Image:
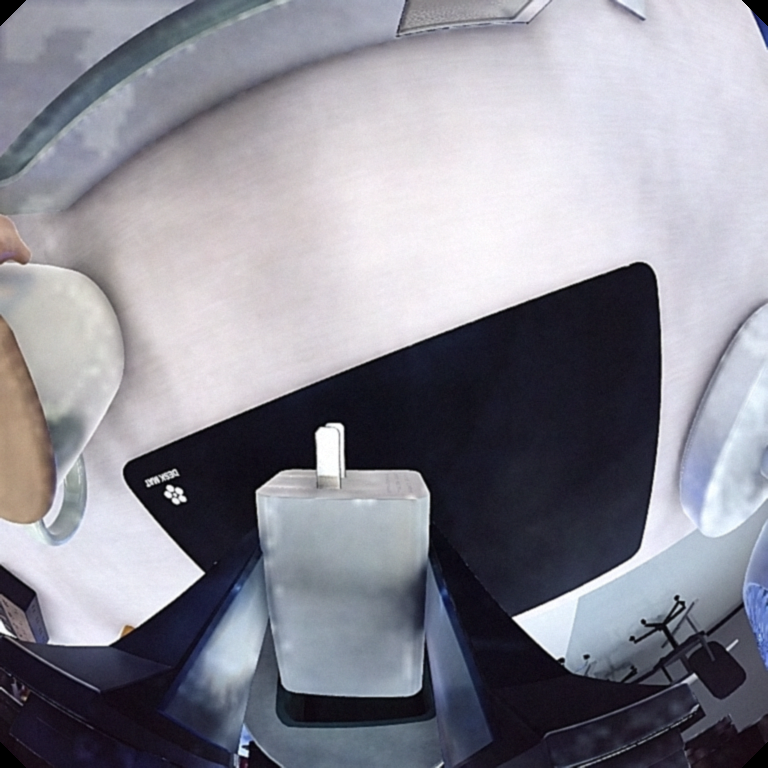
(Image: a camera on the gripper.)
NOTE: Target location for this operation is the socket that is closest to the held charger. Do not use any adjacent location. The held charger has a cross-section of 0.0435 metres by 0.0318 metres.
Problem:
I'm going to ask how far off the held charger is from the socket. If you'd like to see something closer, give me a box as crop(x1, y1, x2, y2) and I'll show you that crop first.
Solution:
crop(130, 338, 560, 768)
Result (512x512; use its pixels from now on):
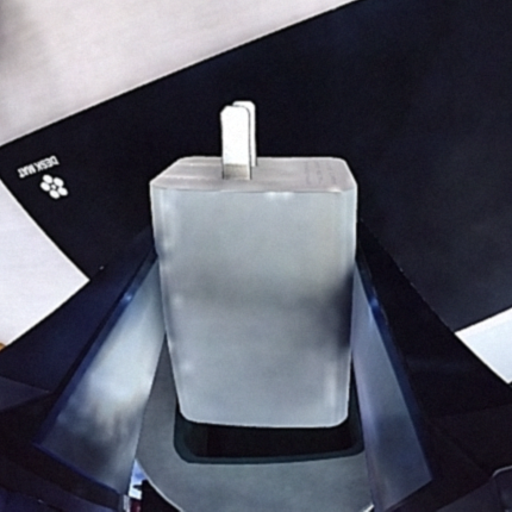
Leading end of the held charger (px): [266, 390]
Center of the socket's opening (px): [269, 399]
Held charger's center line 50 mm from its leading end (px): [258, 236]
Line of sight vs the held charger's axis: 47 degrees
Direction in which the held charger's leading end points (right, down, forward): [0.01, 1.00, -0.03]
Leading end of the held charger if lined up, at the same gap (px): [267, 391]
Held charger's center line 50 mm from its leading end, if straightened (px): [242, 296]
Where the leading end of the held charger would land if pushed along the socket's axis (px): [268, 398]

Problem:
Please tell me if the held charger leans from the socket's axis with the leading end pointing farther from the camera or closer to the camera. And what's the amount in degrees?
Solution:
Closer, 24 degrees

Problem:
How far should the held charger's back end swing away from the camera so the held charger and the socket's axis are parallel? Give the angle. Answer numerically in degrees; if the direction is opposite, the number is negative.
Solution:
-24

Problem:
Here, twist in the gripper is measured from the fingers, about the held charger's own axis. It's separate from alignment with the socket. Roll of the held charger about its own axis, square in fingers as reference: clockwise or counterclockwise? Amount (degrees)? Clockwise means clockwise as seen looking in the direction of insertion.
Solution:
0 degrees

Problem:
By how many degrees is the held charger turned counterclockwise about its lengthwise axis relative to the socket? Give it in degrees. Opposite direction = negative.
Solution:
-4

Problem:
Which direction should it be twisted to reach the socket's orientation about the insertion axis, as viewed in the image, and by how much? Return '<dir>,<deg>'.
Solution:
counterclockwise,4

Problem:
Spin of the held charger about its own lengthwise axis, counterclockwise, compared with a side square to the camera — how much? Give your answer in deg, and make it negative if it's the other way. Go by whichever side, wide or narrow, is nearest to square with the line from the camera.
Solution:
-6

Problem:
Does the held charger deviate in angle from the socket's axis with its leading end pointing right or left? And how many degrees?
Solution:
Left, 8 degrees

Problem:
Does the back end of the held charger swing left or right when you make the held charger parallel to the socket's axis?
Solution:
Left

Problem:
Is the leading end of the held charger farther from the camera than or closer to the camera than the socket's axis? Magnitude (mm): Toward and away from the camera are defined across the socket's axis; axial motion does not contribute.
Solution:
Farther, 0.3 mm

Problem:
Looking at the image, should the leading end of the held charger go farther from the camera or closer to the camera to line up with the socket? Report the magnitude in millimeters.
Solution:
Closer, 0.3 mm
